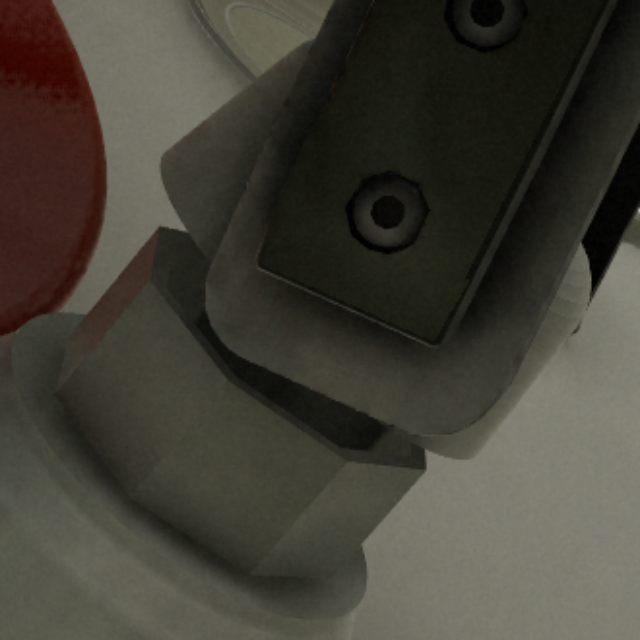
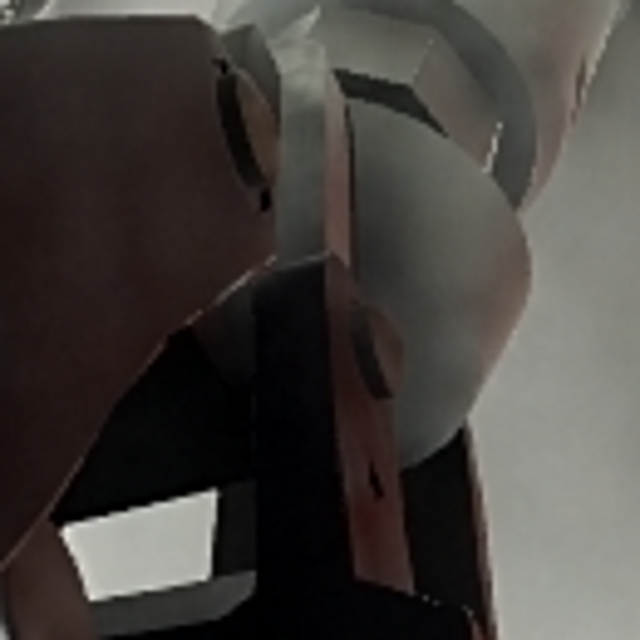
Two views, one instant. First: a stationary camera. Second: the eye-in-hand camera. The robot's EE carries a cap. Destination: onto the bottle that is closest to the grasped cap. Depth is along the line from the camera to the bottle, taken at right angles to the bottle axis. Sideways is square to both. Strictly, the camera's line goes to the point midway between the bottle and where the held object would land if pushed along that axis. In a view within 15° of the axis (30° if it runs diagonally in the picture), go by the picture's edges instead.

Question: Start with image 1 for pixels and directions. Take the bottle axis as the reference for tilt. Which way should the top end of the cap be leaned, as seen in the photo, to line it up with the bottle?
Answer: Left
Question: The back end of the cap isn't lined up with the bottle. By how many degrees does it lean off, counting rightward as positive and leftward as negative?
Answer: +4°
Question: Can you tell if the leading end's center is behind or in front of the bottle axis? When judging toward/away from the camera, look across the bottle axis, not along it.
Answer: behind
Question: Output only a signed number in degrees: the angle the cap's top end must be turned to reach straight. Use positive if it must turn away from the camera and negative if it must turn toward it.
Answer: -4
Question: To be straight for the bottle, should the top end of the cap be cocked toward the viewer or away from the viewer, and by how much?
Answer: Toward the viewer, 4°
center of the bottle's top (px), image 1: (292, 347)
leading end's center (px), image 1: (325, 301)
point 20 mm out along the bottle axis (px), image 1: (463, 145)
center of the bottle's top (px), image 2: (331, 193)
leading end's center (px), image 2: (345, 251)
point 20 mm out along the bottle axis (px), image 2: (262, 325)
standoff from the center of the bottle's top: 2.9 mm
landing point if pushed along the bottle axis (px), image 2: (353, 233)
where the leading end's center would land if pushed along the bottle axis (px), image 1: (301, 329)
